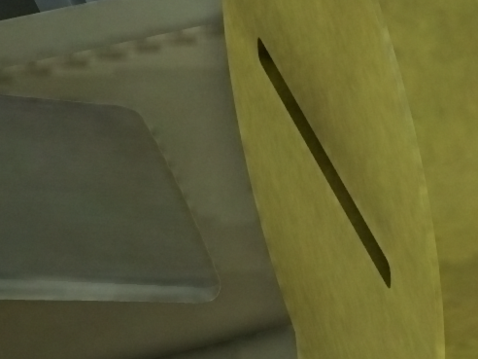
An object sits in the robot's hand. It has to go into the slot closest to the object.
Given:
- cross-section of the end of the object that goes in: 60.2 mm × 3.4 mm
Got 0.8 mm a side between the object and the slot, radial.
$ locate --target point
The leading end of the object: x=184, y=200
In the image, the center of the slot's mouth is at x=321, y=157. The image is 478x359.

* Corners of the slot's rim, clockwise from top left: x=257, y=33, x=390, y=266, x=390, y=293, x=258, y=59
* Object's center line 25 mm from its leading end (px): x=13, y=192
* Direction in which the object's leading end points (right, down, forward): [0.94, 0.05, 0.34]
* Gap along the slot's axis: 24.8 mm
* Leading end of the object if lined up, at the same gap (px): x=163, y=192
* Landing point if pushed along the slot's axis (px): x=346, y=163
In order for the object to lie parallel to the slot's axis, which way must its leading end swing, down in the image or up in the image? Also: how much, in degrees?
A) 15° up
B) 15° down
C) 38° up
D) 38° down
A
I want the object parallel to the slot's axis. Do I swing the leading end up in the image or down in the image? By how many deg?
Up, 15°
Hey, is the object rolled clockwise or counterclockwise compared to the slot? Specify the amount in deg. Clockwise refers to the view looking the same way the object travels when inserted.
Counterclockwise, 10°
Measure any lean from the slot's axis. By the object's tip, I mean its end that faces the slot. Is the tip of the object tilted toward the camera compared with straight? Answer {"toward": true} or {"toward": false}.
{"toward": false}
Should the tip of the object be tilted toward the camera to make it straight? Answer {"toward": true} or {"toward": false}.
{"toward": true}
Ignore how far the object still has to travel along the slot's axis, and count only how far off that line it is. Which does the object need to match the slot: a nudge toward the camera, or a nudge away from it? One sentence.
It needs a nudge away from the camera.
